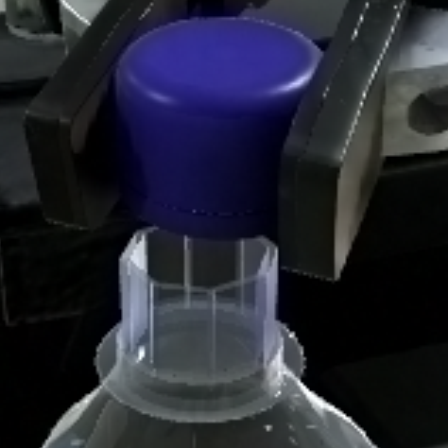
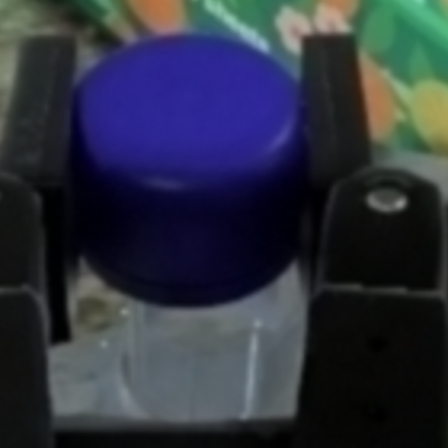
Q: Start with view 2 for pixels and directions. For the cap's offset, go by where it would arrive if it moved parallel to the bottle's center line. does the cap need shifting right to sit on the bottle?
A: yes

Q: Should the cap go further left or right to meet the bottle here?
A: right

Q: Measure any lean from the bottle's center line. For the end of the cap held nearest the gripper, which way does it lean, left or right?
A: left

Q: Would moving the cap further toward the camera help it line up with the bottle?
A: Yes

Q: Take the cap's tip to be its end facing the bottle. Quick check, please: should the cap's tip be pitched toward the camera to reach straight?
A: No

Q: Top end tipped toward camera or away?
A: away

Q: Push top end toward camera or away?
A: toward
